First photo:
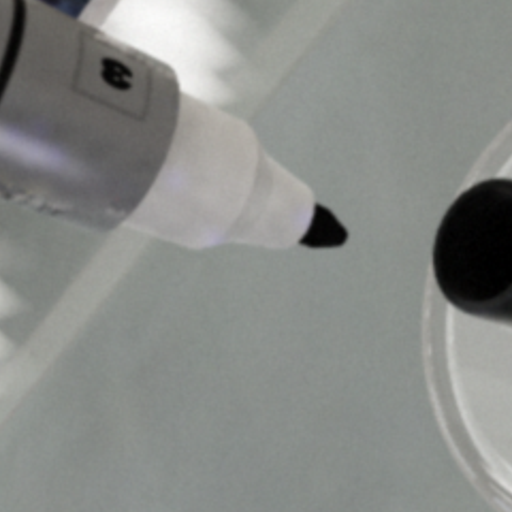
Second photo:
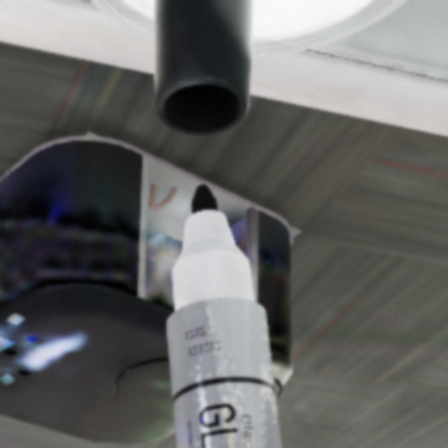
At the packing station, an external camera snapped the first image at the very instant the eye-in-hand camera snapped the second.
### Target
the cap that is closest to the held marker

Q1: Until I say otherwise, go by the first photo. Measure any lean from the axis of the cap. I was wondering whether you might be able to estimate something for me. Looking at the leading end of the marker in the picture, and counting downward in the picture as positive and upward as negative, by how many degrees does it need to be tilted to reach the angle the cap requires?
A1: -3°

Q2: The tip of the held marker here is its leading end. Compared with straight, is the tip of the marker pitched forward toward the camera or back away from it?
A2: The tip is pitched forward toward the camera.

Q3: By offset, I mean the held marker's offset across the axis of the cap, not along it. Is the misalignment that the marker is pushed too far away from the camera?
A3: Yes

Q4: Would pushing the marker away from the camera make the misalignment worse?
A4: Yes

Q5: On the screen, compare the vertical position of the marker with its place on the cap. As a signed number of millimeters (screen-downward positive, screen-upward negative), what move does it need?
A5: -4.6 mm

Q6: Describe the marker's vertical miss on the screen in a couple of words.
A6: Too far down
